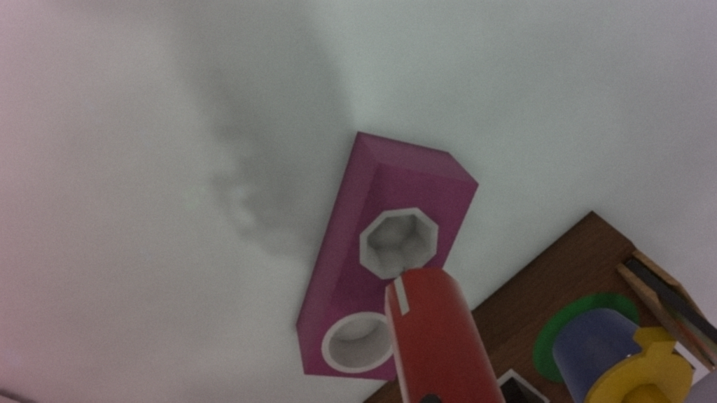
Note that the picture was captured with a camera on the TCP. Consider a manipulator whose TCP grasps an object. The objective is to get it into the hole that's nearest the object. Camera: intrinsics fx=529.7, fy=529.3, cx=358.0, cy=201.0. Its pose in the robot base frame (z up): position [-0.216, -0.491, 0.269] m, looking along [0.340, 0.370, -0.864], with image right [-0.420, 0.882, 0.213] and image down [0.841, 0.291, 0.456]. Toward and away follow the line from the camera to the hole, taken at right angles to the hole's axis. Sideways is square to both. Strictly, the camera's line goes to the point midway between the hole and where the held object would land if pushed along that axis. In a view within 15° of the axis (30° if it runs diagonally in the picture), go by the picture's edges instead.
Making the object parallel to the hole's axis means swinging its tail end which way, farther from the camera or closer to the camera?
Closer

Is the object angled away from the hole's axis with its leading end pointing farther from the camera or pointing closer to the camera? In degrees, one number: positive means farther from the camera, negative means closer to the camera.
-2

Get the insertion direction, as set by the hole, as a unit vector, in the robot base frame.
[0.00, 0.00, -1.00]

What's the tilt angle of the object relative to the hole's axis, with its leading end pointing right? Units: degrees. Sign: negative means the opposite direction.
8

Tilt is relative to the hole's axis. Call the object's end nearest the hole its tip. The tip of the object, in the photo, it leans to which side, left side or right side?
right

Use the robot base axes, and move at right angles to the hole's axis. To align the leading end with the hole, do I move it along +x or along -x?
-x
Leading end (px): (415, 274)
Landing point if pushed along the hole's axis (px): (401, 248)

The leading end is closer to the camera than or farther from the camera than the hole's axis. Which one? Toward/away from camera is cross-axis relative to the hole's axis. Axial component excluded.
Farther
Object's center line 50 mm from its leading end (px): (438, 355)
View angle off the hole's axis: 36°
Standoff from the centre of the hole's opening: 23.6 mm

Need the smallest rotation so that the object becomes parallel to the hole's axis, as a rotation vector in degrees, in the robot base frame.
[-3, -8, 0]
